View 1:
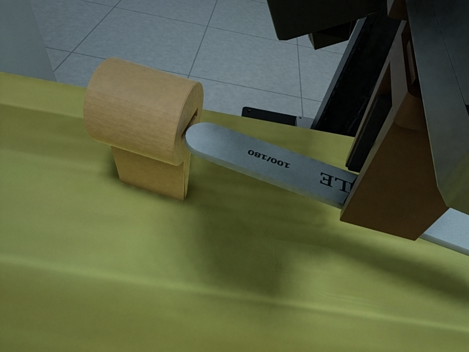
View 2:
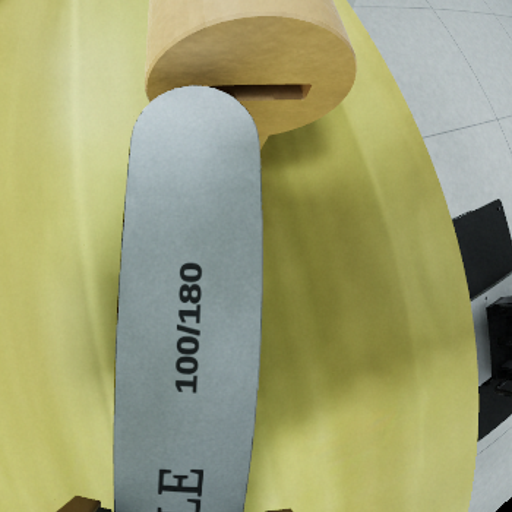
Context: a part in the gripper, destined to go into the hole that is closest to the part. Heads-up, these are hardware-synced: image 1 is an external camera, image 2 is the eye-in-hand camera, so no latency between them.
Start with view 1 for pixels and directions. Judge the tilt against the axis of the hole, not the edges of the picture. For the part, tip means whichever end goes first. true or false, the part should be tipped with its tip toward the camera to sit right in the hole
true
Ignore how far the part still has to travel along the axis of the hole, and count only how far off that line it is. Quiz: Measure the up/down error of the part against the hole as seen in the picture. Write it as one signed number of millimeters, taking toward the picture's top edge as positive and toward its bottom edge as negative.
-3.5 mm
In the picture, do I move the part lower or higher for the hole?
Move it higher in the picture.
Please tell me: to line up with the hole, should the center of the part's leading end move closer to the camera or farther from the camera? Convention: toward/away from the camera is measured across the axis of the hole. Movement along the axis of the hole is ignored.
farther
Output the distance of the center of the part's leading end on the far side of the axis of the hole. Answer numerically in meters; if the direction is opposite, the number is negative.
-0.0111
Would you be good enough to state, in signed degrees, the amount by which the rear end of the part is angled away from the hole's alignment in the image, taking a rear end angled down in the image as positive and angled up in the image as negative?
+3°
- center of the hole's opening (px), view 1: [189, 125]
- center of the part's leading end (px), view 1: [186, 132]
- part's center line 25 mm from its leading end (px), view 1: [242, 152]
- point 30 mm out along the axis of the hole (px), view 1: [252, 143]
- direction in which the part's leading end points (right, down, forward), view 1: [-0.94, -0.34, 0.07]
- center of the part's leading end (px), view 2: [195, 90]
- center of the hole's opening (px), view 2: [253, 92]
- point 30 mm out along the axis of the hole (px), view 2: [271, 263]
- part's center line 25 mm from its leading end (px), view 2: [192, 246]
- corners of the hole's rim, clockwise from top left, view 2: [194, 86], [312, 84], [305, 99], [195, 102]
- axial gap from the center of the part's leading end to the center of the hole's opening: 0.0024 m
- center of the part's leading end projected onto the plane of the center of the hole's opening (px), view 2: [195, 78]
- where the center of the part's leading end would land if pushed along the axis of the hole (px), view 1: [181, 131]
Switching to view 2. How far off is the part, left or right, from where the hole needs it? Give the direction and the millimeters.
9.9 mm left
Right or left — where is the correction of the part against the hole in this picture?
Right
